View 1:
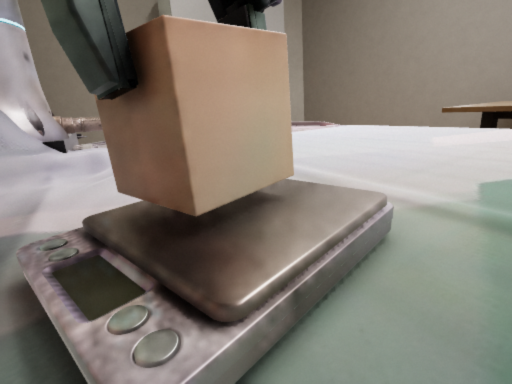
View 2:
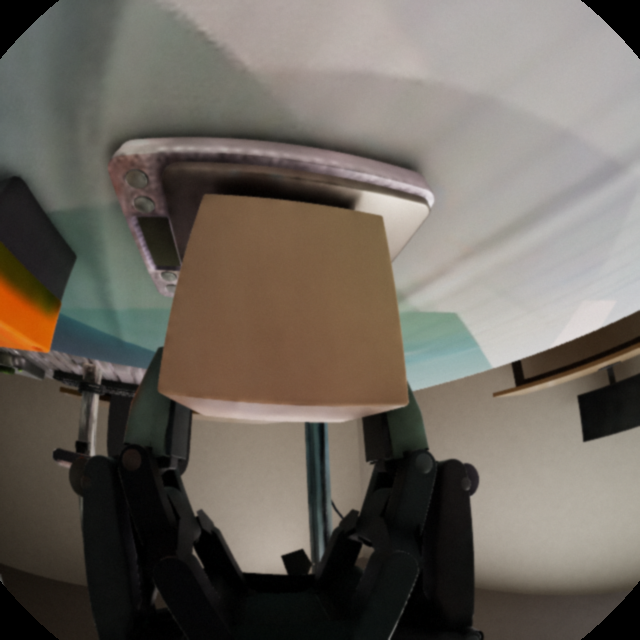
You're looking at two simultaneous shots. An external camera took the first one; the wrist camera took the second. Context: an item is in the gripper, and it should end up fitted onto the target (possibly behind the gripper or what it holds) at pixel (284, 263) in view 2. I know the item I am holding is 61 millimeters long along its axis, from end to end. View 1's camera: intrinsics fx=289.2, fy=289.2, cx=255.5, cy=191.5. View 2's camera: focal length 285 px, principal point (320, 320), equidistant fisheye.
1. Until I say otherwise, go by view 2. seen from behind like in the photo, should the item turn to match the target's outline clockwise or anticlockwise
clockwise

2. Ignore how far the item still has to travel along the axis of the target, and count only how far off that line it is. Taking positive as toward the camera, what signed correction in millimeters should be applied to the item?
-17.1 mm

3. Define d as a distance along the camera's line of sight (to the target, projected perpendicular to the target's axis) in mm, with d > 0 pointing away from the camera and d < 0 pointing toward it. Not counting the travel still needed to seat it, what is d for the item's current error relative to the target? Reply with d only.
-17.1

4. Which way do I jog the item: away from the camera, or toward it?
away

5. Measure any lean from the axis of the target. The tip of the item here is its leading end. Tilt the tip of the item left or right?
Left

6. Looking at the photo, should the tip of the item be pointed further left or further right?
It should be pointed further left.

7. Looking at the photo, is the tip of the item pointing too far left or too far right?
It's pointing too far right.
